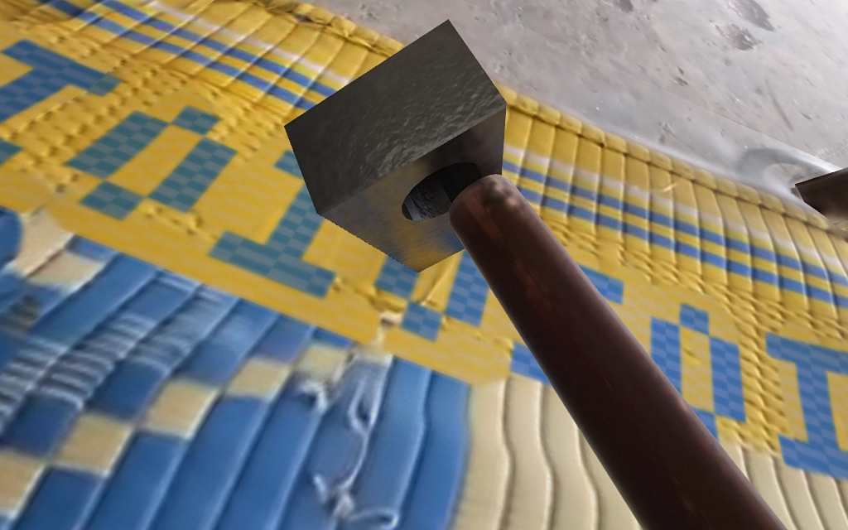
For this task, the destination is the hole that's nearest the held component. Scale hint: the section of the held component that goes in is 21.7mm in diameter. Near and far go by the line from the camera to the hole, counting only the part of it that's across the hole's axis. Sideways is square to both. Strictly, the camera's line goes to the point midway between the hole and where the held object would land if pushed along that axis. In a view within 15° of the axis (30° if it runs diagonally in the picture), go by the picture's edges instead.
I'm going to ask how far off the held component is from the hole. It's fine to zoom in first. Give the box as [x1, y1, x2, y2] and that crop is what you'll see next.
[270, 110, 690, 530]
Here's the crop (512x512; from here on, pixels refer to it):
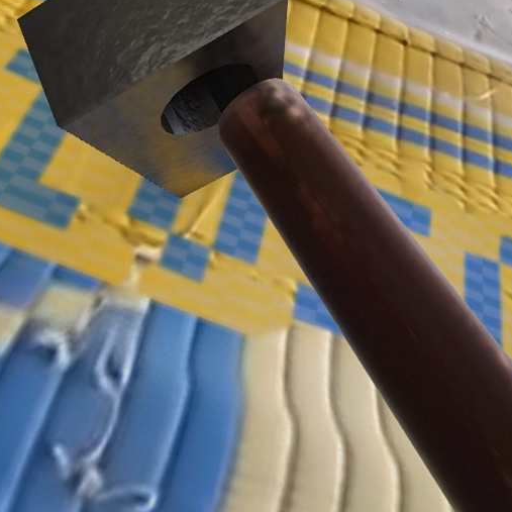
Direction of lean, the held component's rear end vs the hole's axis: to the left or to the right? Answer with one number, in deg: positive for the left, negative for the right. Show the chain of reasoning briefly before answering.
Leading end at (252, 109)
50 mm back along its center line: (382, 293)
If it were straight, that would be at (362, 299)
The difference has a component of 18.9 px to the right
At about 5.13 px/mm, that's 18.9 / 5.13 = 3.7 mm
Its rear end leans asin(3.7 / 50) = 4° that way, so its leading end points to the left
So: -4
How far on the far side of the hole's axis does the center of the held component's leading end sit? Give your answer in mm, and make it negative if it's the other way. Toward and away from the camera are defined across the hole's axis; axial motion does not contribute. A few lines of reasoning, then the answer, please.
Leading end at (252, 109), hole at (210, 103)
Gap along the axis ≈ 3.5 mm
Pushed straight in, it lands at (245, 98)
Its miss has a component of 14.1 px further from the camera
Scale that way ≈ 1.76 px/mm
Offset = 14.1 / 1.76 = 8.0 mm
So: 8.0
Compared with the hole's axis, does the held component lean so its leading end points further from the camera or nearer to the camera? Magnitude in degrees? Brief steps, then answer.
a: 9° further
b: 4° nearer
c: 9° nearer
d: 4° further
Leading end at (252, 109)
50 mm back along its center line: (382, 293)
If it were straight, that would be at (362, 299)
The difference has a component of 4.7 px nearer to the camera
At about 1.24 px/mm, that's 4.7 / 1.24 = 3.8 mm
Its rear end leans asin(3.8 / 50) = 4° that way, so its leading end points further from the camera
So: d
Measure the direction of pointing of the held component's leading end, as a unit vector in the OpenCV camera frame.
[-0.45, -0.82, 0.35]
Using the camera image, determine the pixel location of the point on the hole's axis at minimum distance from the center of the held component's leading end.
(216, 115)
